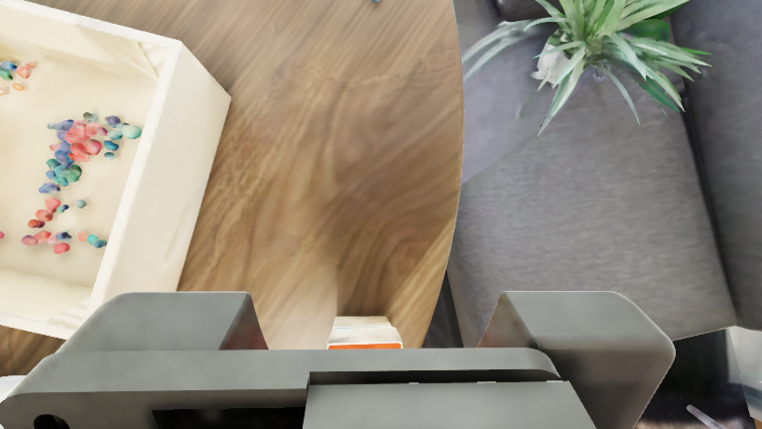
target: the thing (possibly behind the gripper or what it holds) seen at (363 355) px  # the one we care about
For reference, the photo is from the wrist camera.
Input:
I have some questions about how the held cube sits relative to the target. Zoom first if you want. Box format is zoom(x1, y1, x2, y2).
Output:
zoom(310, 299, 440, 429)
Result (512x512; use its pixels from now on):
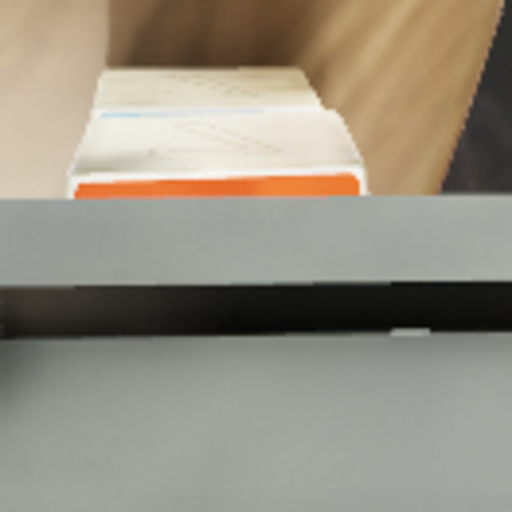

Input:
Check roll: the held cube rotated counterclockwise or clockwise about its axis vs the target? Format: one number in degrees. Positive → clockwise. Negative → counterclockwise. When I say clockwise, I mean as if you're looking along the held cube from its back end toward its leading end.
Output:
-1

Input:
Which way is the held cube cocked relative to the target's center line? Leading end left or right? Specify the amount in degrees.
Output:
0°

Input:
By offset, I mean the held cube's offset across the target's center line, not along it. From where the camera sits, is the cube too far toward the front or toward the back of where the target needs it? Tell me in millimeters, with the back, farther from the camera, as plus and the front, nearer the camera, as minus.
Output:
-2.0 mm

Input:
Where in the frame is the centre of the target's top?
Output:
(212, 222)

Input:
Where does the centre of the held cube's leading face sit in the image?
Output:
(217, 243)

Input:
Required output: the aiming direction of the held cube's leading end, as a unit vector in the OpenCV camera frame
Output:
[-0.05, 0.08, 1.00]

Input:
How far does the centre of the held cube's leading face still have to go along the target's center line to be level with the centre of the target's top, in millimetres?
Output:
14.3 mm

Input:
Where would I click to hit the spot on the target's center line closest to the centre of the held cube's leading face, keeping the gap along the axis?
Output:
(212, 261)

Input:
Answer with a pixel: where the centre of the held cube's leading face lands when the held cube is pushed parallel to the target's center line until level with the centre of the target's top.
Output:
(216, 205)
